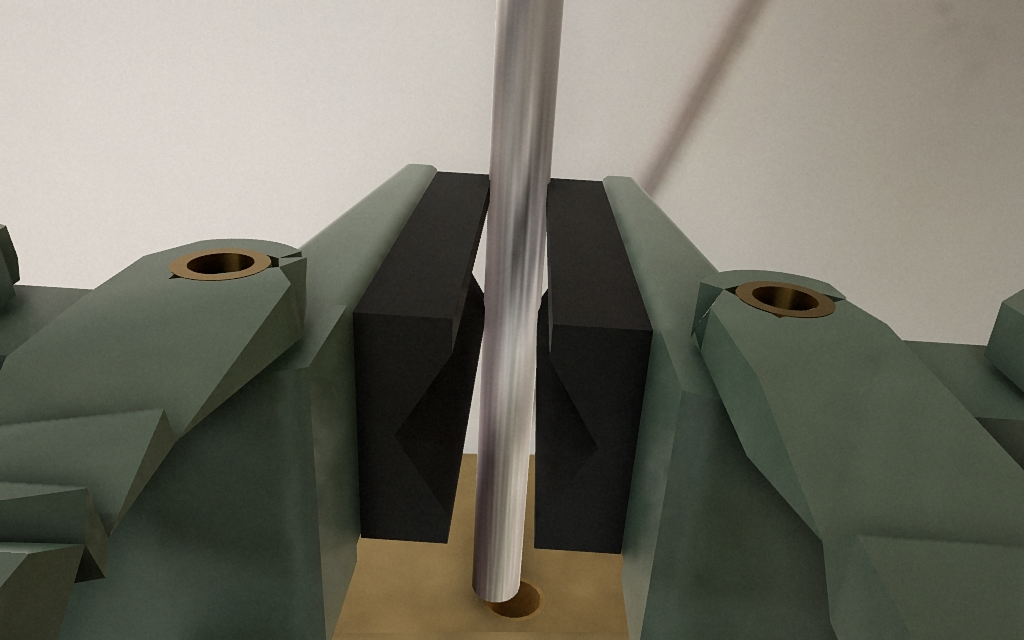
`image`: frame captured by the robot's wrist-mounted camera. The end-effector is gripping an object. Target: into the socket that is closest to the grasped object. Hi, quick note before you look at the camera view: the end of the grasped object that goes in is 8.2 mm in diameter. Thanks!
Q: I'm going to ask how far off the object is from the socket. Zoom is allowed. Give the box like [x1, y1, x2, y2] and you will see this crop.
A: [380, 410, 610, 640]
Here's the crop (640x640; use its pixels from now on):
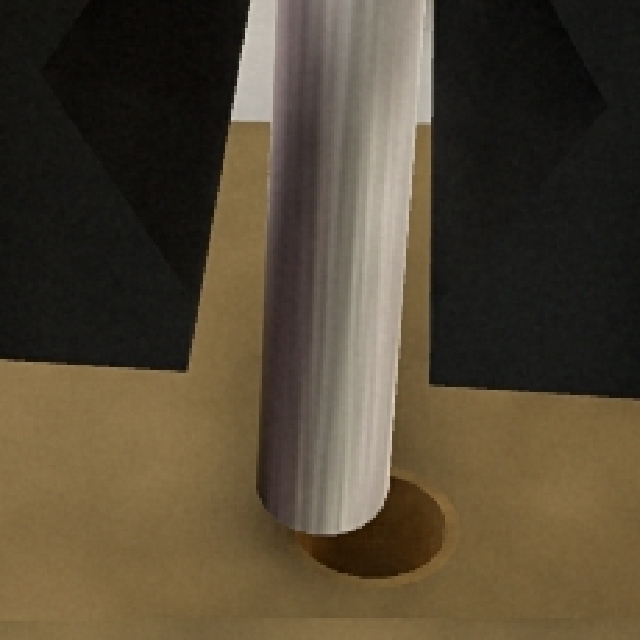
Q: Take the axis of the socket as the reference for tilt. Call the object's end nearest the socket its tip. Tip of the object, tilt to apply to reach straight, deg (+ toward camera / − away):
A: 5°
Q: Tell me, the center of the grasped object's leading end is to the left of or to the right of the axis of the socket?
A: left
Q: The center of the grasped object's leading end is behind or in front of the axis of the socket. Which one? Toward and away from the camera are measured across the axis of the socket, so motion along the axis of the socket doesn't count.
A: behind
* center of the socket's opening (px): (370, 523)
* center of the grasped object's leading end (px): (321, 489)
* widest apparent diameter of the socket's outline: 154 px
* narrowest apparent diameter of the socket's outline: 105 px
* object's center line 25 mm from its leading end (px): (341, 153)
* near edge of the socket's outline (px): (368, 578)
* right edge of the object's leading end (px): (387, 494)
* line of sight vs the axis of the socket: 50°
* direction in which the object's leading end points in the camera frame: [-0.05, 0.91, 0.40]
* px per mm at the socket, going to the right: 16.3
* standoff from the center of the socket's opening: 0.9 mm
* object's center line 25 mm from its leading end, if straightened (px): (340, 134)
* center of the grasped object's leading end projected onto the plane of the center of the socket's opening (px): (320, 501)
